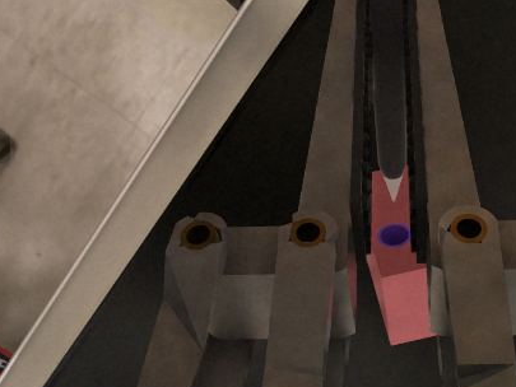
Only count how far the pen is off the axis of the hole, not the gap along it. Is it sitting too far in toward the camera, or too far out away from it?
Too far in toward the camera
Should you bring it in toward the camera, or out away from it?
Out away from it
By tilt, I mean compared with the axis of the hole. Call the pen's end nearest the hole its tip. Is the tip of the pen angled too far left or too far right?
Too far left
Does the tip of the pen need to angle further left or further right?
Further right
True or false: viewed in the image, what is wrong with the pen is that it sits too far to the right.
True
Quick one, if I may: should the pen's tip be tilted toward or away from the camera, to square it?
Toward
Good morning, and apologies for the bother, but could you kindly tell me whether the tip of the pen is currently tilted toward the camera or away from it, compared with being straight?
Away
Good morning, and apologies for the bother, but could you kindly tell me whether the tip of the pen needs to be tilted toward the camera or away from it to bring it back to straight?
Toward
